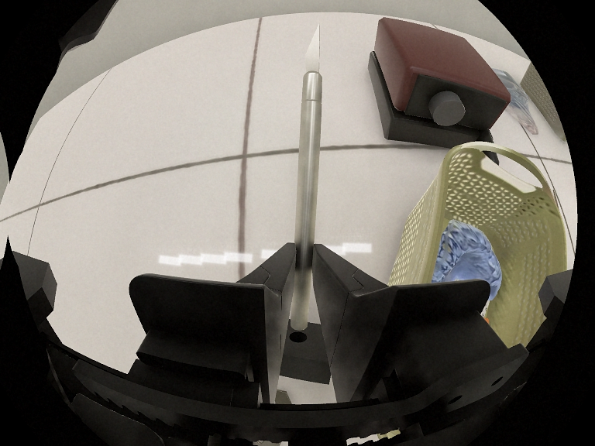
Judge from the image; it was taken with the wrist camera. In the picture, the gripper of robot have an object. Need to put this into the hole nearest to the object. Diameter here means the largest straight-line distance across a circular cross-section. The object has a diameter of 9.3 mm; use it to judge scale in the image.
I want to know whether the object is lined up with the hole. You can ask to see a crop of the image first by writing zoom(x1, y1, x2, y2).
zoom(250, 270, 350, 370)
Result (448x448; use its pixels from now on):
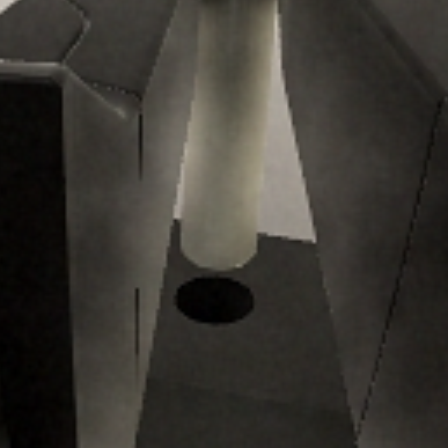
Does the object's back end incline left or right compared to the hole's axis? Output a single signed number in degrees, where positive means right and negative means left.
0
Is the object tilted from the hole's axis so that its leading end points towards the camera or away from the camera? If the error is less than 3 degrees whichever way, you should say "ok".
ok
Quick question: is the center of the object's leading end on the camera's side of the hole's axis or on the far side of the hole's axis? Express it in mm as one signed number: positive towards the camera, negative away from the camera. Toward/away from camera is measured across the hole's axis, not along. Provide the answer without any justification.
2.8
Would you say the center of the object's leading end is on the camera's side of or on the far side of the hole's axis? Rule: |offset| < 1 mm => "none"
camera's side
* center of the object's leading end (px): [218, 251]
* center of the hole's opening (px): [214, 299]
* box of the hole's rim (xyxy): [174, 276, 255, 324]
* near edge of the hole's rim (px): [212, 324]
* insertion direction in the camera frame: [-0.05, 0.98, 0.19]
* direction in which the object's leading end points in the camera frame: [-0.05, 0.98, 0.21]
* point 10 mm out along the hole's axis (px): [218, 240]
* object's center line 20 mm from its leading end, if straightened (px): [227, 114]
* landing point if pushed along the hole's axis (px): [213, 312]
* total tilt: 1 degree
